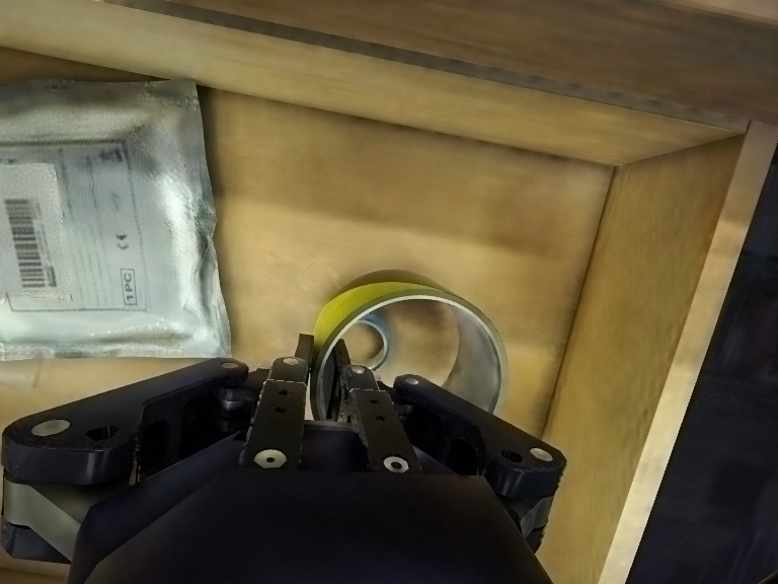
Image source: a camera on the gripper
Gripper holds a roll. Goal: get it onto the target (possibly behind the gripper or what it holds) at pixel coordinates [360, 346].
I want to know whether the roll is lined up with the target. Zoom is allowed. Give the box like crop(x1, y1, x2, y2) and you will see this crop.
crop(280, 210, 520, 450)
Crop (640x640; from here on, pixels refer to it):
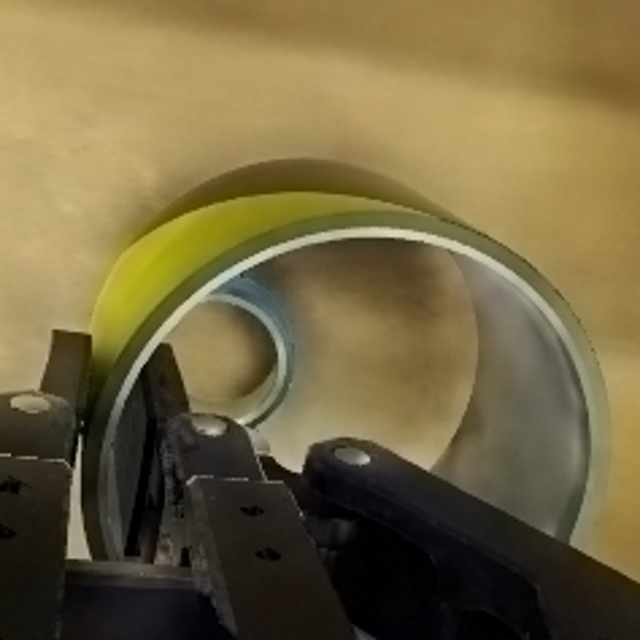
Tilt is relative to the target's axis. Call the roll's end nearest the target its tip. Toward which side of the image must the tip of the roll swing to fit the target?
Right
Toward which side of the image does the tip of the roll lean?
Left
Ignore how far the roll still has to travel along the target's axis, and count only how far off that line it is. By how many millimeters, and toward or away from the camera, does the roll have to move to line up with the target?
5 mm away from the camera.
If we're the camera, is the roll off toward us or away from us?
toward us
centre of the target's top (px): (214, 363)
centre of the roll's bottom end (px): (297, 364)
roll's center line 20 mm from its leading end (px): (317, 400)
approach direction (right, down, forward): [-0.01, -0.19, 0.98]
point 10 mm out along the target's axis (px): (211, 378)
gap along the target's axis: 10 mm
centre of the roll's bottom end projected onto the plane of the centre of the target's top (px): (297, 349)
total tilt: 10°
